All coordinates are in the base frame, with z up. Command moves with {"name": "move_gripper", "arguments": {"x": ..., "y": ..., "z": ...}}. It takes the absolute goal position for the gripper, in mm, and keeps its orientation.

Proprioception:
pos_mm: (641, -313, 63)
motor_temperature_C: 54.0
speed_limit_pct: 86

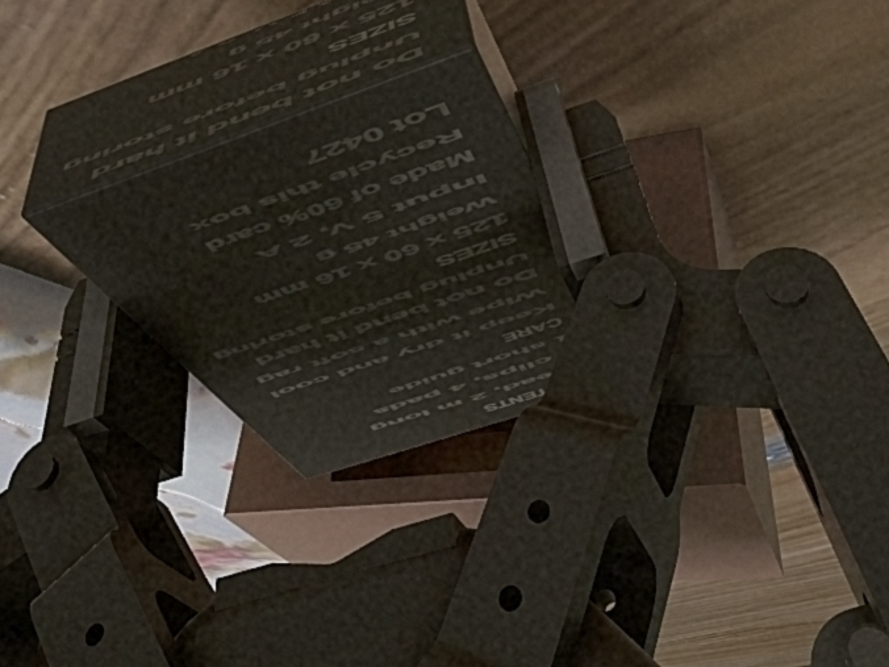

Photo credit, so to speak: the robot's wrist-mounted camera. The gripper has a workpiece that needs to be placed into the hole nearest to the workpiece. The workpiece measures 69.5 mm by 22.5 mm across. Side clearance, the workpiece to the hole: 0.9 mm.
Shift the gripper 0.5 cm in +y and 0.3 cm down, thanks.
{"name": "move_gripper", "arguments": {"x": 641, "y": -308, "z": 60}}
